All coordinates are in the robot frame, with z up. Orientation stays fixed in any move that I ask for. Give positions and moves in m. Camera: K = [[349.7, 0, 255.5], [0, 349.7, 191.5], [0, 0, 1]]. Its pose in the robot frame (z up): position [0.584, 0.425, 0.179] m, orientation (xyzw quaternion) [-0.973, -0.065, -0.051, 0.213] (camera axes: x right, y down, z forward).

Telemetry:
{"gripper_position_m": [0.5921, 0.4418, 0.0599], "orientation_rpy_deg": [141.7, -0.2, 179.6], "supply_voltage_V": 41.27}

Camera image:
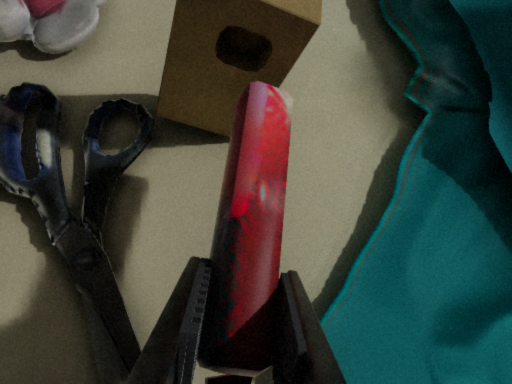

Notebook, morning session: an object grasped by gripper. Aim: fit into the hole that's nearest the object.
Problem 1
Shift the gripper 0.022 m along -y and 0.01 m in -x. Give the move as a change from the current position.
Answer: [-0.0100, -0.0220, 0.0000]

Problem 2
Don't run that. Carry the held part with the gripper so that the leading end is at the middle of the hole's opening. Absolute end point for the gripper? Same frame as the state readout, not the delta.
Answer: [0.5800, 0.4593, 0.0649]
